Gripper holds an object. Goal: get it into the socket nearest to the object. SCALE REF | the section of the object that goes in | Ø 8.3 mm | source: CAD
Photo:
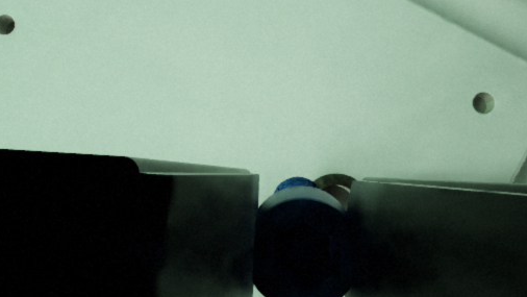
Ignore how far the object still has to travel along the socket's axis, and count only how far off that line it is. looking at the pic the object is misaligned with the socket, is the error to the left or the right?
to the left

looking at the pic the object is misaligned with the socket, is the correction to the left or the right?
to the right

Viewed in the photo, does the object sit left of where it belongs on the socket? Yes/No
Yes

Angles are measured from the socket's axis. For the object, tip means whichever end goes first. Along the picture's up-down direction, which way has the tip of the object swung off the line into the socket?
Upward

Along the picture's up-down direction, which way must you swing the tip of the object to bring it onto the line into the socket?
Downward

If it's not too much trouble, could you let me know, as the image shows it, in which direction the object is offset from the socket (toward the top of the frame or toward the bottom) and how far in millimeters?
Toward the top of the frame, 1.7 mm
